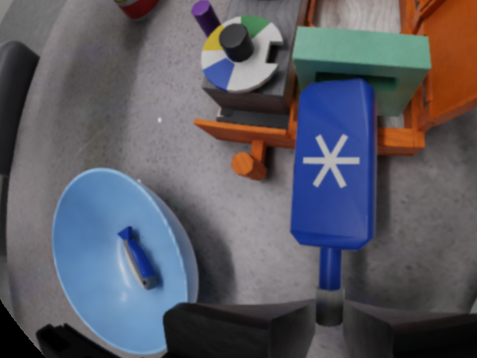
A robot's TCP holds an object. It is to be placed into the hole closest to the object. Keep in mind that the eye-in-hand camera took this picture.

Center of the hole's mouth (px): [356, 82]
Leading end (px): [338, 83]
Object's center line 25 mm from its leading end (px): [336, 129]
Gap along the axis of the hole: 1.3 mm
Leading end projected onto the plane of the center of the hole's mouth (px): [338, 81]
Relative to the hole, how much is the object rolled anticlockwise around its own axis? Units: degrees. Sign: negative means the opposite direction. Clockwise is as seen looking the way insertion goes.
19
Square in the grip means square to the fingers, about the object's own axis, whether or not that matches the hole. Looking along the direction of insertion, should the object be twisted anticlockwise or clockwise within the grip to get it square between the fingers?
clockwise
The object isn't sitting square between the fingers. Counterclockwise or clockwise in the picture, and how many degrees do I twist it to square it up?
Clockwise, 19°
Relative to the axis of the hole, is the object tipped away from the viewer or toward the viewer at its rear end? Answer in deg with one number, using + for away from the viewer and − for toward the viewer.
1
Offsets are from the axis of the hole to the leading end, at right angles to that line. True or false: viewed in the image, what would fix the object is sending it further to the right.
True
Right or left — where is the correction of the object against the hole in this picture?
Right
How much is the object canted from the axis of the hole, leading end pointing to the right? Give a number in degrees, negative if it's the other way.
-2
